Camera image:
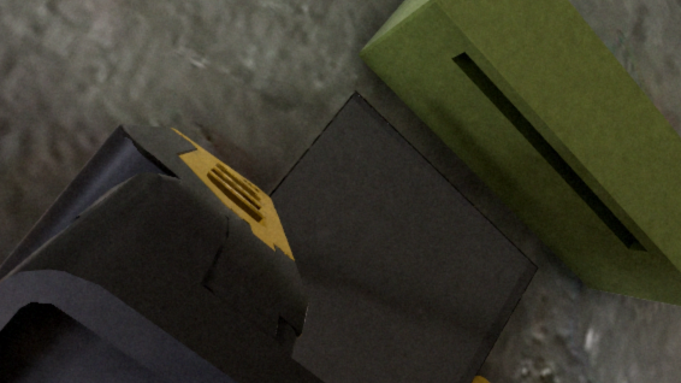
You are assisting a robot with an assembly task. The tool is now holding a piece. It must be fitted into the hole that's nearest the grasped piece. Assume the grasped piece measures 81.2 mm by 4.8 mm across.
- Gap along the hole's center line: 19 mm
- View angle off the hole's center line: 58.3°
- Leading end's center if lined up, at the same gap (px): (522, 213)
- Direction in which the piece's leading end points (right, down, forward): [0.59, -0.75, 0.30]
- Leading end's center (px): (449, 185)
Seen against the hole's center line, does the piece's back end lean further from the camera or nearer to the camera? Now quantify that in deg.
1.5° further
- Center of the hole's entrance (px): (554, 159)
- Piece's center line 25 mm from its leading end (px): (402, 252)
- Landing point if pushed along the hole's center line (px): (481, 138)
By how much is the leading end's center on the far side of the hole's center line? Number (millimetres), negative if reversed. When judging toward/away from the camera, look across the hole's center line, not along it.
10
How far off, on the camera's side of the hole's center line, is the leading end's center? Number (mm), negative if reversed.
-10
